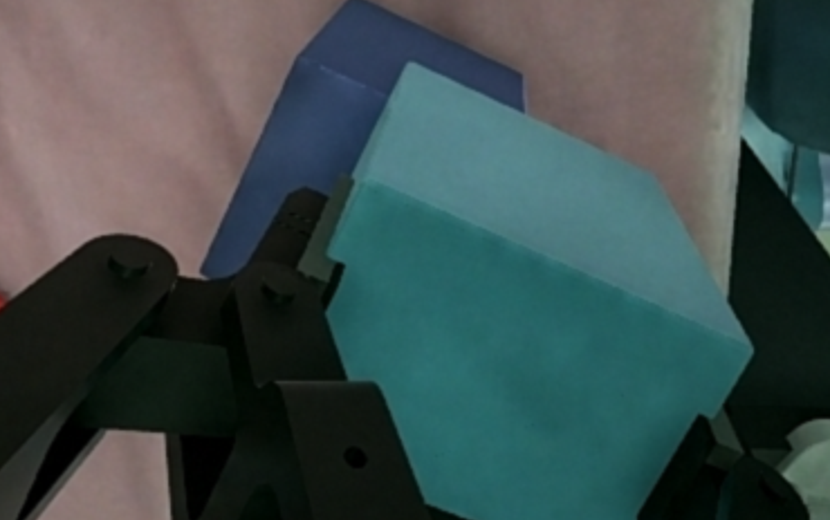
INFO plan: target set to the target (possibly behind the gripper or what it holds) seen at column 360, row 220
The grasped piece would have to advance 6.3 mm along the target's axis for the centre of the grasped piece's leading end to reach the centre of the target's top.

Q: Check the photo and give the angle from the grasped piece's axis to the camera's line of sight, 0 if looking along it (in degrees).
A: 28.2°
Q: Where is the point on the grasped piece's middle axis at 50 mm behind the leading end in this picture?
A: (472, 362)
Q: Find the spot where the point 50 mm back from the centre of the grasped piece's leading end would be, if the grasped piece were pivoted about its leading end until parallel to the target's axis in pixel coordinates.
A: (462, 378)
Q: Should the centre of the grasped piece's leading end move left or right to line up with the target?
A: left
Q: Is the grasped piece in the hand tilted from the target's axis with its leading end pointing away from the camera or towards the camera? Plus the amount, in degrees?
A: away, 4.4°
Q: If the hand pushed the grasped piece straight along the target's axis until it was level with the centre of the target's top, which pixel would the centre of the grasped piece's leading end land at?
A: (475, 220)
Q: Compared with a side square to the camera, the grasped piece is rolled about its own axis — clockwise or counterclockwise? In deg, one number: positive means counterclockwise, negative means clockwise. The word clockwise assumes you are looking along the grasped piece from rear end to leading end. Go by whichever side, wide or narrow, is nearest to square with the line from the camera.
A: -25.4
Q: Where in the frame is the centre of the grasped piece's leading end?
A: (474, 233)
